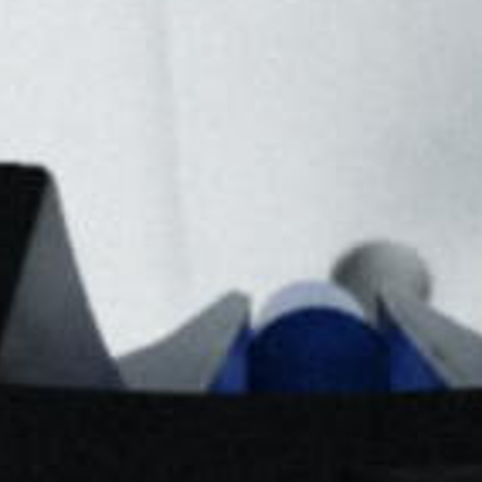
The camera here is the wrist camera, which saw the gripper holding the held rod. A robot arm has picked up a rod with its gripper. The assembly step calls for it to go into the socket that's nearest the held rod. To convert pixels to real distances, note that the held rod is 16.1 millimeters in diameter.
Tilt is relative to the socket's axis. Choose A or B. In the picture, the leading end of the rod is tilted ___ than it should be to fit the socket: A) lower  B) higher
B

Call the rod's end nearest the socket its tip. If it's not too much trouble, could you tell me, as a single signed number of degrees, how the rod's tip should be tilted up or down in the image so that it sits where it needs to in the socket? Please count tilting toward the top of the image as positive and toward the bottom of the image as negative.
-5°

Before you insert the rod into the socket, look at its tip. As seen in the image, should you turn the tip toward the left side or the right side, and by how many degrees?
The right side, 6 degrees

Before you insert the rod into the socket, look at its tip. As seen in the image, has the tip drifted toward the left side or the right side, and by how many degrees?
The left side, 6 degrees

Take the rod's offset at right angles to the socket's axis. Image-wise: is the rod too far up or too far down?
Too far down

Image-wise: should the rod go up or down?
Up

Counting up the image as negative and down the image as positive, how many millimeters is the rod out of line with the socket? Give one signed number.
+7.6 mm

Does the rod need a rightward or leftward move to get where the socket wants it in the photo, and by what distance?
Rightward, 8.6 mm
